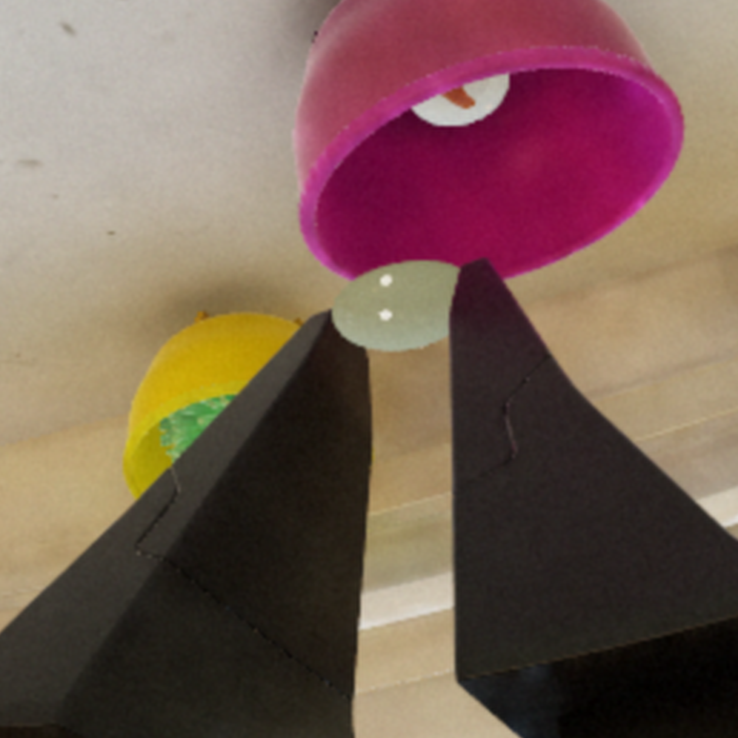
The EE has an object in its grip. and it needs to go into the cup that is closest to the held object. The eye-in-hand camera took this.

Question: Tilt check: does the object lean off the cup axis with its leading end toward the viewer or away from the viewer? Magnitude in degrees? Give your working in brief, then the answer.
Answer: Leading end at (401, 286)
10 mm back along its center line: (414, 353)
If it were straight, that would be at (418, 351)
The difference has a component of 0.8 px away from the viewer
At about 2.86 px/mm, that's 0.8 / 2.86 = 0.3 mm
Its tail end leans asin(0.3 / 10) = 2° that way, so its leading end points toward the viewer
Answer: 2° toward
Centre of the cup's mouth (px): (499, 194)
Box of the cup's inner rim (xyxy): [315, 71, 672, 287]
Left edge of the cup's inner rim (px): (322, 248)
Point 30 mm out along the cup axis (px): (561, 381)
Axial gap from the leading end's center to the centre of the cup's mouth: 11.1 mm
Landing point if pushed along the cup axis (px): (383, 219)
